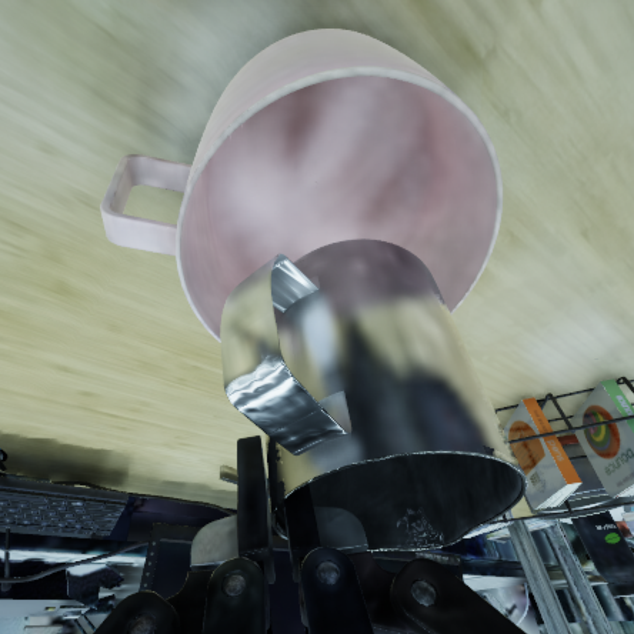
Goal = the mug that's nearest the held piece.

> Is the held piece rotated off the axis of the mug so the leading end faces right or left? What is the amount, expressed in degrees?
Left, 1°

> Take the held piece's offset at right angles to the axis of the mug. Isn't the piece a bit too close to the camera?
No

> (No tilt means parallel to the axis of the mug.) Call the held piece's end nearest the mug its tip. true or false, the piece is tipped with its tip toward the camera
false

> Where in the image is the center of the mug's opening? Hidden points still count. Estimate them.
(333, 278)

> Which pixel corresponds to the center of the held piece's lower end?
(344, 325)

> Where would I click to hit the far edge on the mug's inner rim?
(352, 368)

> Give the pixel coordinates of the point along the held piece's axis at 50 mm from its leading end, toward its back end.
(367, 417)

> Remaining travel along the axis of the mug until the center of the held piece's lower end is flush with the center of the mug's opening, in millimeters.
11.7 mm

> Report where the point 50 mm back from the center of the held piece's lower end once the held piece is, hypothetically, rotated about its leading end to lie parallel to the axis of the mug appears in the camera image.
(365, 425)

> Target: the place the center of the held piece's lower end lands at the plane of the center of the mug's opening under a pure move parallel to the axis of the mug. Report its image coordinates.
(340, 307)
